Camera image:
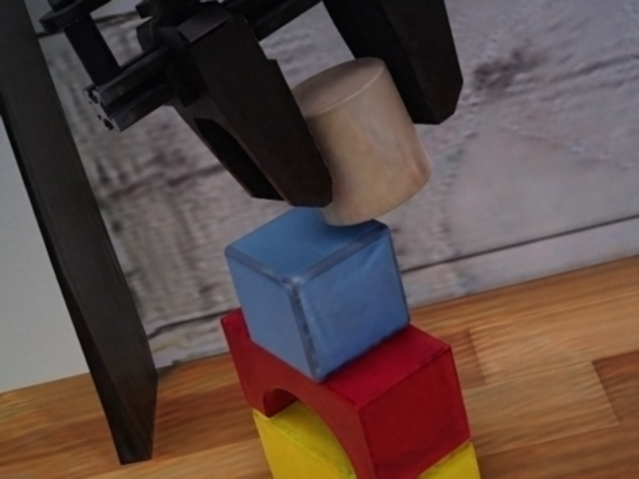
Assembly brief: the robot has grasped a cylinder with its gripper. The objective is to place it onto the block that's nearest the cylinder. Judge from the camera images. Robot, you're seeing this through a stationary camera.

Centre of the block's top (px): [304, 235]
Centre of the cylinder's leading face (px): [376, 192]
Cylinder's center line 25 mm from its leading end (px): [332, 102]
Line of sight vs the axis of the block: 60.6°
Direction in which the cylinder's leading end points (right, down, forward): [0.42, 0.82, 0.38]
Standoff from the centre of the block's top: 4.0 mm
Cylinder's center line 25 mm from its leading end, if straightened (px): [354, 98]
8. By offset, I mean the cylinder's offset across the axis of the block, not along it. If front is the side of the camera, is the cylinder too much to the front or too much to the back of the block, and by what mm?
Too much to the back, 4.1 mm.
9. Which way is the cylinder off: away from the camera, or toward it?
away
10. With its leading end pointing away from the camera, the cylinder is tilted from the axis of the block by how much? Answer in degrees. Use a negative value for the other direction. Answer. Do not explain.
-6.6
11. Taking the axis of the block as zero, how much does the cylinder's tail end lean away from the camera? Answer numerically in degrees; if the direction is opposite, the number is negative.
6.6
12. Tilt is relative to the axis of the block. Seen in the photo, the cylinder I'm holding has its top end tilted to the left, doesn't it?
Yes
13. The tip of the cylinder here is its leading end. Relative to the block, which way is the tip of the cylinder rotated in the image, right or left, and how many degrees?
Right, 11.5 degrees
